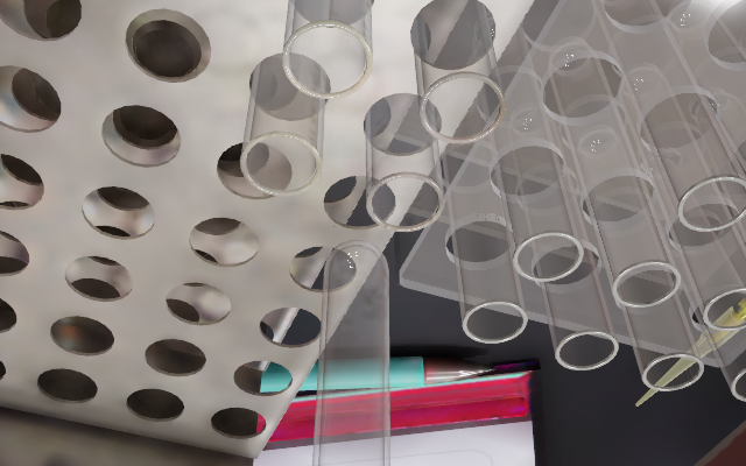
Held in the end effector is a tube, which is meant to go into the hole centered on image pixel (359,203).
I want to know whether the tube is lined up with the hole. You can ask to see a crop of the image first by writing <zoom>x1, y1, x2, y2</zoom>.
<zoom>130, 56, 540, 466</zoom>
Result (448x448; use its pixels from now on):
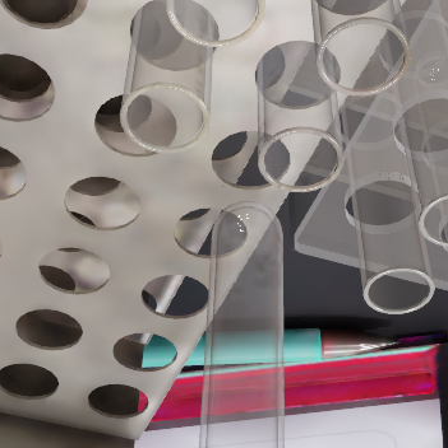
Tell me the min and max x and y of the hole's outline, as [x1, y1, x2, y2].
[211, 131, 290, 189]
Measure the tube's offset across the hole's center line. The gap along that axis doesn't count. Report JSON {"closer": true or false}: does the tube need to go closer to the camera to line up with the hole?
{"closer": true}
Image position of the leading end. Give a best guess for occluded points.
(248, 209)
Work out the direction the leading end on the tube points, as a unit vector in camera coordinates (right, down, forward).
[0.01, -0.73, 0.68]
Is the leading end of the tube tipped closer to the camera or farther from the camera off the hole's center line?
Closer
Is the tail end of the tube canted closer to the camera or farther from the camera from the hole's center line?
Farther
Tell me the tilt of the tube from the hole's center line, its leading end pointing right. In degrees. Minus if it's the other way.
1
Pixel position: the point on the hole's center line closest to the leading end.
(250, 169)
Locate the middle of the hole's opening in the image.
(250, 161)
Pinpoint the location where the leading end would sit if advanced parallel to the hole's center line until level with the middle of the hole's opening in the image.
(248, 201)
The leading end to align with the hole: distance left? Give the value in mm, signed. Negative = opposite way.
-0.5
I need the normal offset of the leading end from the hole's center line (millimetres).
9.0 mm
